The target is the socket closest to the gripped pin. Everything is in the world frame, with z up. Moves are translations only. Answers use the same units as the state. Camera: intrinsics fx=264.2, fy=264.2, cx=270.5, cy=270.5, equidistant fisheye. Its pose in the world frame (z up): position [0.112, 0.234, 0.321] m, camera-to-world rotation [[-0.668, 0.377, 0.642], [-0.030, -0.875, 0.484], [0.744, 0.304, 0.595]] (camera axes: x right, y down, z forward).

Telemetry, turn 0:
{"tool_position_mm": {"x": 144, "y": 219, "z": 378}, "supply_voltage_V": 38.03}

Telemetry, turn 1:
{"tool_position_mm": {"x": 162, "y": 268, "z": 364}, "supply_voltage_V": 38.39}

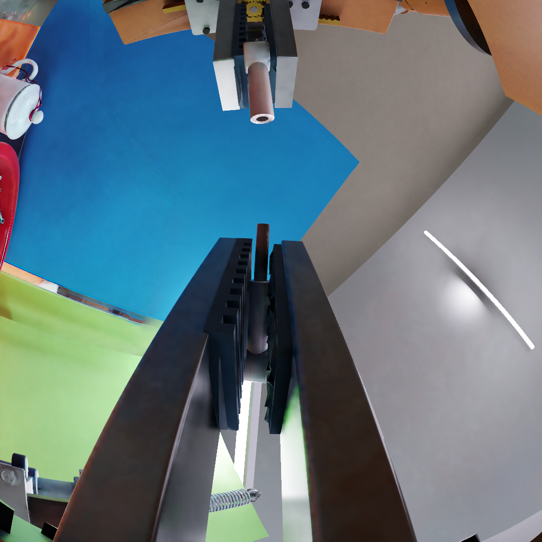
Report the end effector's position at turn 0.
{"x": 144, "y": 219, "z": 378}
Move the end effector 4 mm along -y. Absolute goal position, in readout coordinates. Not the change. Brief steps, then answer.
Now at {"x": 162, "y": 268, "z": 364}
Move by {"x": 0, "y": -4, "z": 0}
x: 162 + 0 = 162
y: 268 - 4 = 264
z: 364 + 0 = 364
So: {"x": 162, "y": 264, "z": 364}
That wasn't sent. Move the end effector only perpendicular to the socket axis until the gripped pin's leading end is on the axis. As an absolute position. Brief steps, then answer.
Now at {"x": 162, "y": 268, "z": 364}
Move by {"x": -2, "y": -1, "z": -1}
x: 162 - 2 = 160
y: 268 - 1 = 267
z: 364 - 1 = 363
So: {"x": 160, "y": 267, "z": 363}
